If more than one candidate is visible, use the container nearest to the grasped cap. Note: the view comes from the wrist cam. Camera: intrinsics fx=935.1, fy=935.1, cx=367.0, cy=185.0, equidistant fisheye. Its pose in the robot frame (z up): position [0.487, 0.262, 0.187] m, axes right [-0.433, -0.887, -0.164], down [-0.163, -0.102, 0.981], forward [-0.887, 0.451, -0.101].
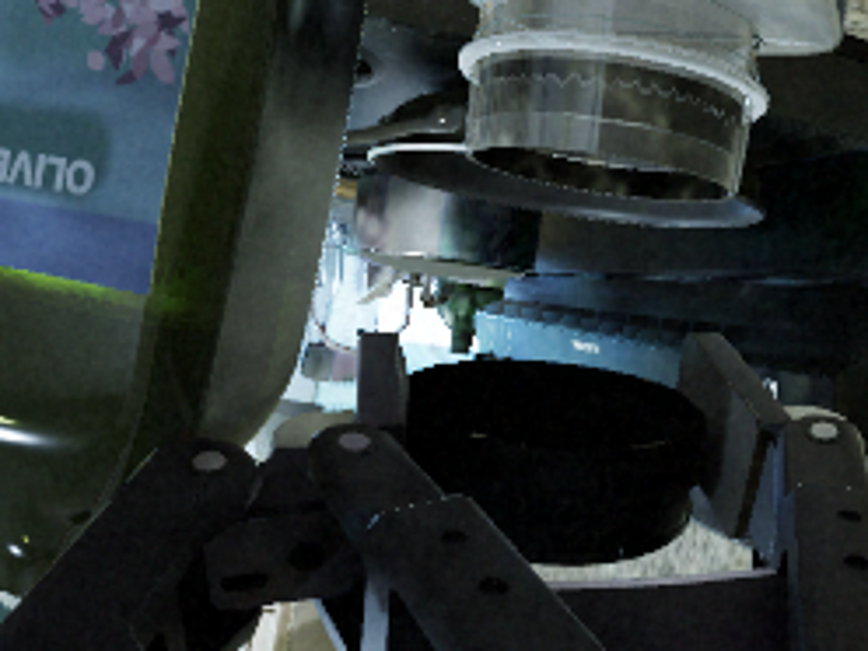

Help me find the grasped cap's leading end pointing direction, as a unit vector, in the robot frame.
[0.19, 0.01, -0.98]

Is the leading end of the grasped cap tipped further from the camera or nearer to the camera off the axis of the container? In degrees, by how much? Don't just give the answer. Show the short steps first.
If it were straight, the grasped cap would be seen about 95° from end-on
It's seen about 106° from end-on
Its tail end leans 106 - 95 = 11° further from the camera, so its leading end points nearer to the camera
Answer: Nearer, 11 degrees

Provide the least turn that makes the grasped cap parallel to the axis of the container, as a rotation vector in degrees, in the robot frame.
[-1, 11, 0]

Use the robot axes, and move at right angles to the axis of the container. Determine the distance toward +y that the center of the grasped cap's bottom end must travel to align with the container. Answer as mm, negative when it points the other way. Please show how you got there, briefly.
Move to the right ≈ 2.7 mm, along [-0.23, -0.97, 0.00]
Move further from the camera ≈ 0.3 mm, along [-0.97, 0.23, 0.00]
y: 2.7 × -0.97 + 0.3 × 0.23 = -2.6 mm
Answer: -2.6

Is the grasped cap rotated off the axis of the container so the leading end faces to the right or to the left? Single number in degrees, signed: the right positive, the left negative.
-3

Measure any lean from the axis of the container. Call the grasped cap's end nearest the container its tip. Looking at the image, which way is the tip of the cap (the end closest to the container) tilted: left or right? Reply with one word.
left
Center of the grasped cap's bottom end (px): (550, 398)
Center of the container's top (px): (599, 178)
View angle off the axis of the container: 82 degrees
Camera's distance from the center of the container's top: 16.5 cm

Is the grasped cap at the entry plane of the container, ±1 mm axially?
No
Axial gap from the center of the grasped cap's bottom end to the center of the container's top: 39.0 mm
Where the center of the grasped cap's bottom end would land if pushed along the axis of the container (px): (584, 175)
